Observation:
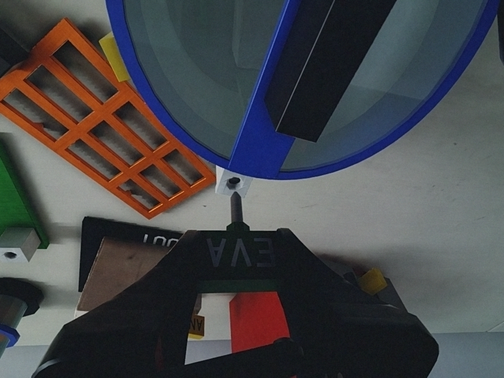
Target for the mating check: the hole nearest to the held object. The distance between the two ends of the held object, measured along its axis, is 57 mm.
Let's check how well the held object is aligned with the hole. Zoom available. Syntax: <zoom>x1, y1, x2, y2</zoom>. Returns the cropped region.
<zoom>200, 130, 300, 230</zoom>
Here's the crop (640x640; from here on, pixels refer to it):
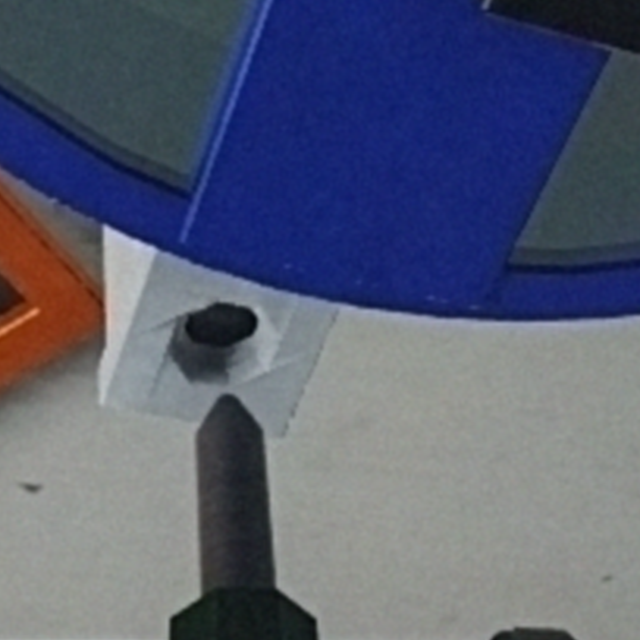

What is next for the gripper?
It's lined up and straight, so slide it straight in.

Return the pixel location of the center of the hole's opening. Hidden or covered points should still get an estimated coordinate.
(224, 343)

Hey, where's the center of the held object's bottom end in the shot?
(227, 401)

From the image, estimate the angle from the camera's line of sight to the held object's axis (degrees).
40.7 degrees

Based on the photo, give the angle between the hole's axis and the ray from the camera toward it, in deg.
39.3 degrees

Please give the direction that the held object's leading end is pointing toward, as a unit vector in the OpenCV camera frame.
[-0.08, -0.64, 0.76]

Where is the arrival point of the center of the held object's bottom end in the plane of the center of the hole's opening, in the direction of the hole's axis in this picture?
(222, 347)
